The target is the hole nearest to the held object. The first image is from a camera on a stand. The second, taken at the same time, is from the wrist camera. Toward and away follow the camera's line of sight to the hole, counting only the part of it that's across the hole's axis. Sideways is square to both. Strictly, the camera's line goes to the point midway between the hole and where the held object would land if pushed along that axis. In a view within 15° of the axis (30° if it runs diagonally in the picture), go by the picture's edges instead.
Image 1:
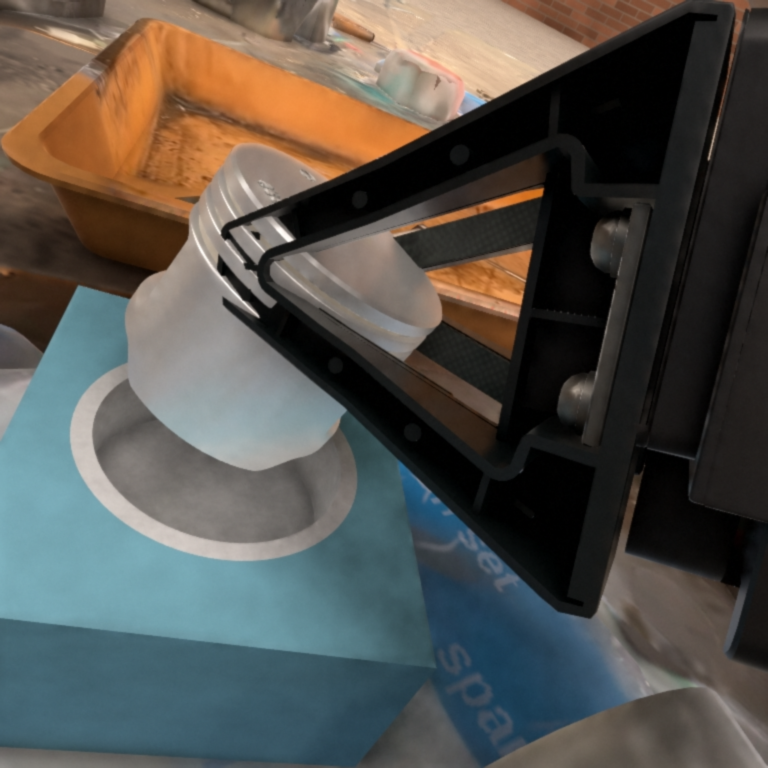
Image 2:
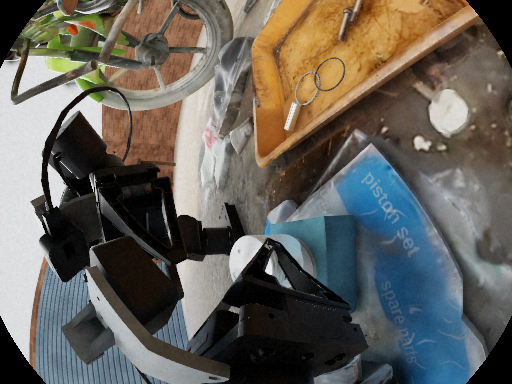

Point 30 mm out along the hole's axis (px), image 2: x=268, y=274
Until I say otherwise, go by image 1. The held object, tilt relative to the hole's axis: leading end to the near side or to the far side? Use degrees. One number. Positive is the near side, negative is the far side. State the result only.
4
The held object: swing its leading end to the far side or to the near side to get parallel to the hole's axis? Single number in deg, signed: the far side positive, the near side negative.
4
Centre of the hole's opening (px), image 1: x=225, y=442
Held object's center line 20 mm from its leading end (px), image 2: x=269, y=263
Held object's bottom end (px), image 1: x=225, y=379
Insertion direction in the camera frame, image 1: [-0.39, 0.75, 0.53]
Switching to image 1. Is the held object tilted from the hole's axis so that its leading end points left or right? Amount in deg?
Left, 17°
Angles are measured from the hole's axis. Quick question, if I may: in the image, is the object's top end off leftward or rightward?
It is off 17° rightward.
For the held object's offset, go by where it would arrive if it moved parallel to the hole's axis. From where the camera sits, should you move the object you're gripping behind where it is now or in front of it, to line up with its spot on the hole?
In front
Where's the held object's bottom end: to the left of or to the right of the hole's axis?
Left
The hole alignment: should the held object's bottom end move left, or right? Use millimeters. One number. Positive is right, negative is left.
4.8
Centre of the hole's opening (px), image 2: x=293, y=269
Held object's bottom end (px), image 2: x=283, y=261
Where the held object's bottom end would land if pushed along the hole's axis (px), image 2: x=291, y=259
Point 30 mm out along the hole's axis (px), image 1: x=263, y=340
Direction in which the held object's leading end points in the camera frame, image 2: [0.72, 0.14, 0.68]
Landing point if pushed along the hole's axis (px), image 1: x=214, y=411
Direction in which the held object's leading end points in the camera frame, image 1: [-0.64, 0.66, 0.39]
